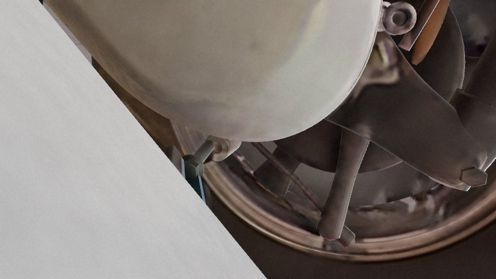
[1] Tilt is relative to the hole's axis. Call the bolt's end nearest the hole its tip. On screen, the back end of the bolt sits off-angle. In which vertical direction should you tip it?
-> Up

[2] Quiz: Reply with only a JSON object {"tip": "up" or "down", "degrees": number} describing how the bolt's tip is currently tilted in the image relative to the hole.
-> {"tip": "up", "degrees": 3.5}

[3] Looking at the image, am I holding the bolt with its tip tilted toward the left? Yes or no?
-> Yes

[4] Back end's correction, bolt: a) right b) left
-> b

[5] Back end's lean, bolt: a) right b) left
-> a

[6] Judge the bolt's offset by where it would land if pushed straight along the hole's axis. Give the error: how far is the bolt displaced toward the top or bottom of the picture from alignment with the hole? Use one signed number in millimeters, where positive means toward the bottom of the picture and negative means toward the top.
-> -4.5 mm

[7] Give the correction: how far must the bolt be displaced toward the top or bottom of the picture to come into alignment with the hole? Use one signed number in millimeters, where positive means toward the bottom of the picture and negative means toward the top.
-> +4.5 mm
